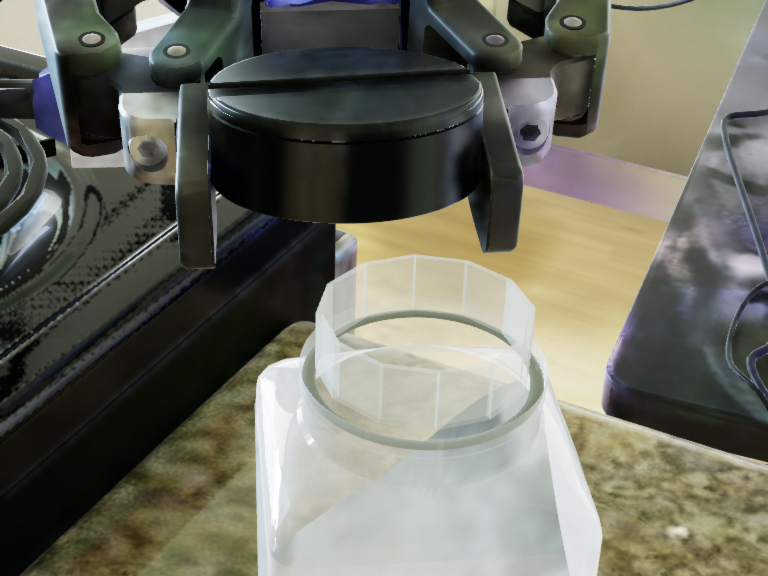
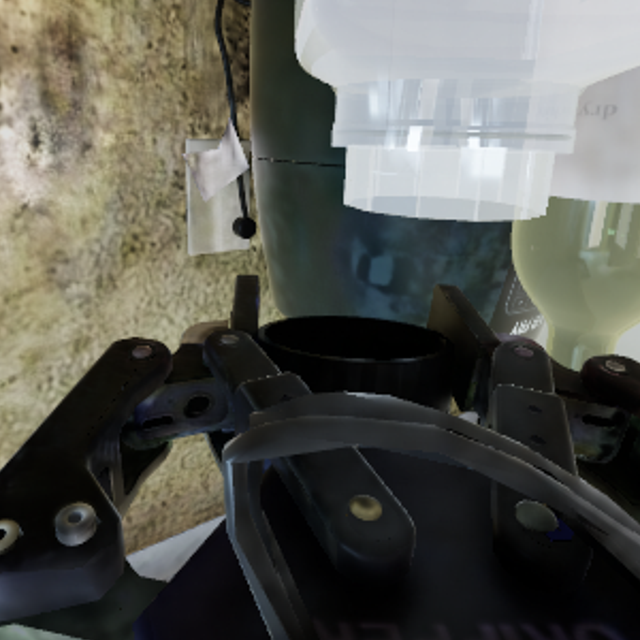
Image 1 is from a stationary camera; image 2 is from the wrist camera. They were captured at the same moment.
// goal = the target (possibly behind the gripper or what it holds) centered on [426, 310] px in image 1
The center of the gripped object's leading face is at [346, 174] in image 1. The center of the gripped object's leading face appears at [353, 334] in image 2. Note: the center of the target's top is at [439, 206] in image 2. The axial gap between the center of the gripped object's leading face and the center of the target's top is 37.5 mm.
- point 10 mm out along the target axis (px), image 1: [428, 272]
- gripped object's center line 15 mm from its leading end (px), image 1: [345, 103]
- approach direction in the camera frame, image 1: [-0.03, 0.85, 0.53]
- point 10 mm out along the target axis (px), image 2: [435, 244]
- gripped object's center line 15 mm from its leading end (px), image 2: [350, 385]
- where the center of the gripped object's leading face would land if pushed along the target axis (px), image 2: [361, 201]
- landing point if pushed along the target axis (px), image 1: [343, 327]
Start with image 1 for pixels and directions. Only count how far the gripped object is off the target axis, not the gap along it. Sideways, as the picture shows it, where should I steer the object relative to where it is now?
Further right
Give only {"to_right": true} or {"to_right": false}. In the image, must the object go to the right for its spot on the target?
{"to_right": true}
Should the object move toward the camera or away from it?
away
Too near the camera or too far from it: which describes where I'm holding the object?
Too near the camera.
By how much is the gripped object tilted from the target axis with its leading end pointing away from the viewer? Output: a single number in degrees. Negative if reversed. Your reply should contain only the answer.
-7
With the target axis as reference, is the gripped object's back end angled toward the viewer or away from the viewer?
away
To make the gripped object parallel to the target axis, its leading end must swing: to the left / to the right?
left
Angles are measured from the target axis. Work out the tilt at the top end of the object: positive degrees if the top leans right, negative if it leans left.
-2°
